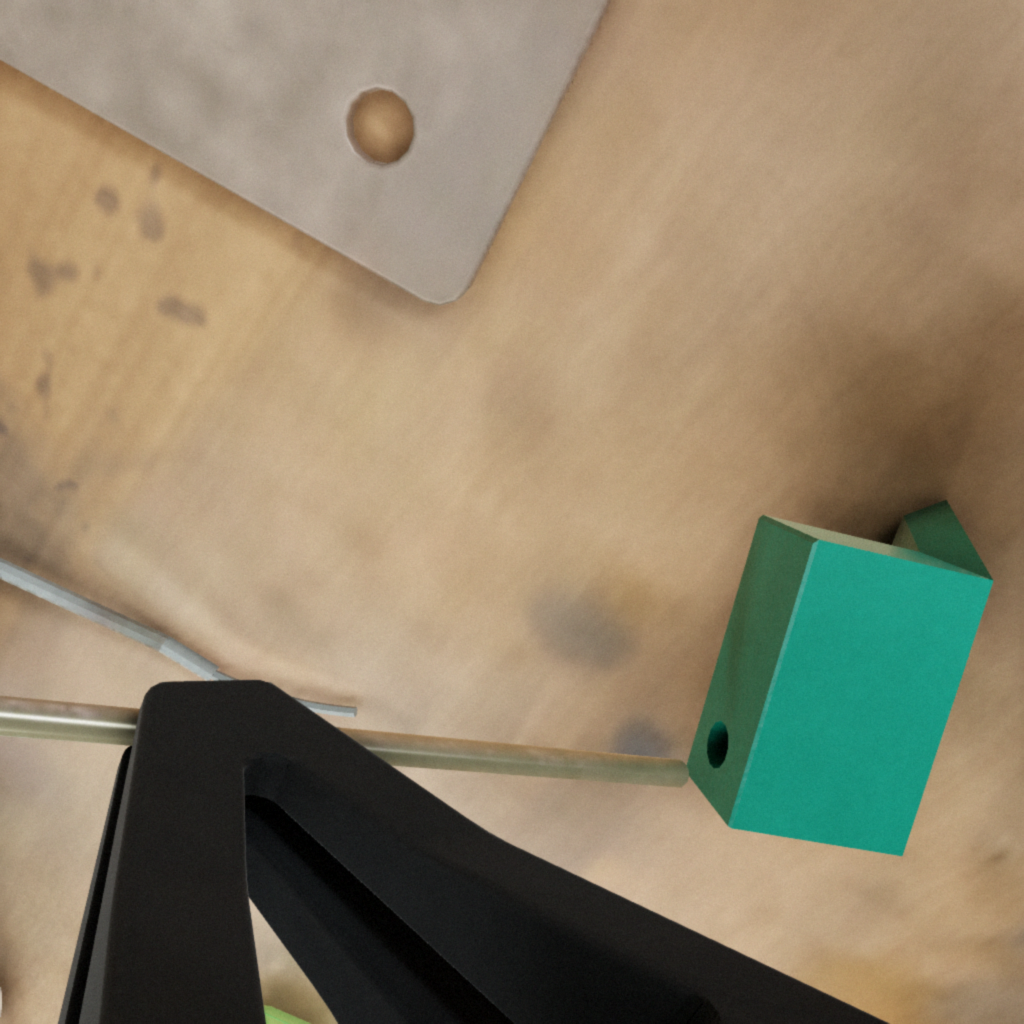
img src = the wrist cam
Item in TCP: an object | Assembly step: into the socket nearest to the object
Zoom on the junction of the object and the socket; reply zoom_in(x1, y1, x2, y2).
zoom_in(460, 640, 770, 950)
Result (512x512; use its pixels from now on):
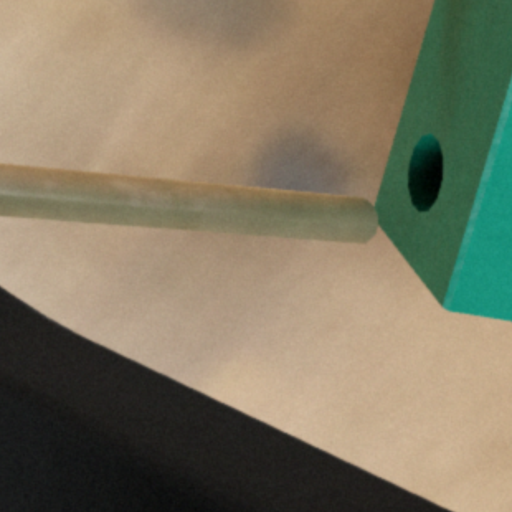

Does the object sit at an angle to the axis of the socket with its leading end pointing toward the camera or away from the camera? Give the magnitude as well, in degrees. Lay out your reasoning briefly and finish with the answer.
If it were straight, the object would be seen about 66° from end-on
It's seen about 49° from end-on
Its tail end leans 66 - 49 = 17° toward the camera, so its leading end points away from the camera
Final answer: Away, 17°

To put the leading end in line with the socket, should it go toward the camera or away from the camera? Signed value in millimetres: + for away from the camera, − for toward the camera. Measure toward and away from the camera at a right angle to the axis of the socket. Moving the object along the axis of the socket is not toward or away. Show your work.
Leading end at (366, 220), socket at (425, 172)
Gap along the axis ≈ 6.3 mm
Pushed straight in, it lands at (430, 232)
Its miss has a component of 12.6 px toward the camera
Scale that way ≈ 4.99 px/mm
Offset = 12.6 / 4.99 = 2.5 mm
Final answer: 2.5

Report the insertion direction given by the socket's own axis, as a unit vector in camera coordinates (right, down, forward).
[0.95, 0.22, 0.21]

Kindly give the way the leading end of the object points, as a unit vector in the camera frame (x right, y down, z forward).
[0.85, 0.20, 0.49]

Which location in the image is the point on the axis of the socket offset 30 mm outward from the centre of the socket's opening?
(114, 116)

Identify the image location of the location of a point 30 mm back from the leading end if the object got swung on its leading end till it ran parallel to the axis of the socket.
(41, 164)

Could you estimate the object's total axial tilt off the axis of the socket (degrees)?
17°
